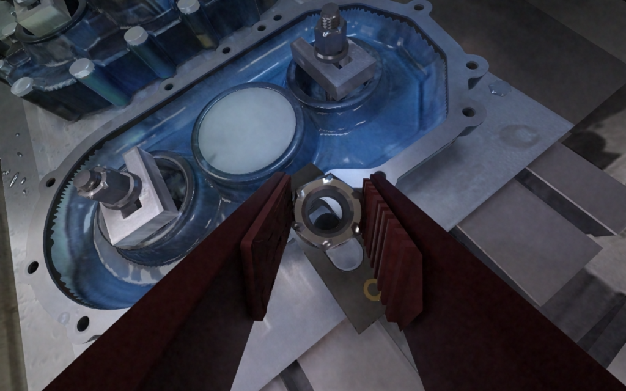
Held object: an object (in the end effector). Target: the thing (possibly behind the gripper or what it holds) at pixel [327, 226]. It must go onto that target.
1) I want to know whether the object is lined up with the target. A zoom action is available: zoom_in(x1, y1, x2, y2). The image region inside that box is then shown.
zoom_in(270, 180, 370, 280)
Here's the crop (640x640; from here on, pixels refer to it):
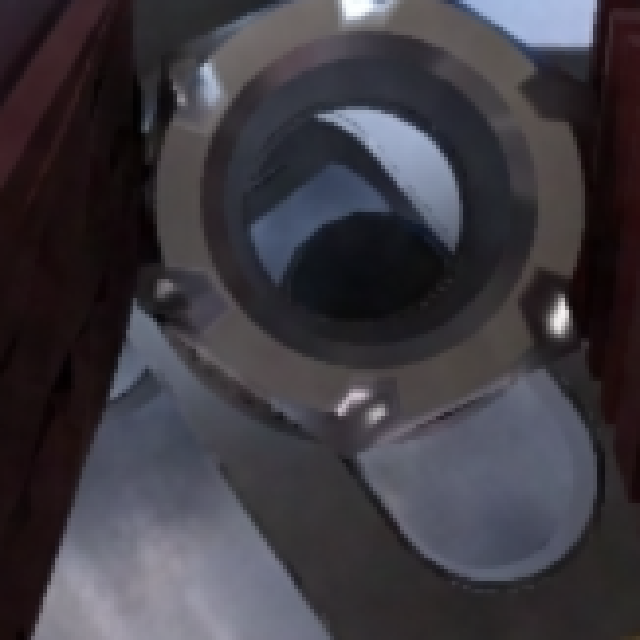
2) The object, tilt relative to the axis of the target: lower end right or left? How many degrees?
4° left
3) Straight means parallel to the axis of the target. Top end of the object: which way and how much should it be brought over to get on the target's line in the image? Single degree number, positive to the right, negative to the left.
-4°
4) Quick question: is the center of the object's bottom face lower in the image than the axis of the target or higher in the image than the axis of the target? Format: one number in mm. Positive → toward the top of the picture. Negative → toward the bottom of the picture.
+5.2
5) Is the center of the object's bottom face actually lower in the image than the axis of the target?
No
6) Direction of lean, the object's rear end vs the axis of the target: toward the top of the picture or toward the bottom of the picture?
Down
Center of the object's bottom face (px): (355, 213)
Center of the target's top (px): (370, 298)
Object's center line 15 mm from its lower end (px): (362, 205)
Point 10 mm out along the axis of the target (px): (364, 277)
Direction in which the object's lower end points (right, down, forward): [0.04, 0.13, 0.99]
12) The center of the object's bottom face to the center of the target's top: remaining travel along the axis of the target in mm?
Unclear from nearly end-on: roughly 0 to 11 mm. A look from the side would settle it.
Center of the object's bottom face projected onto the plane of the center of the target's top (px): (360, 232)
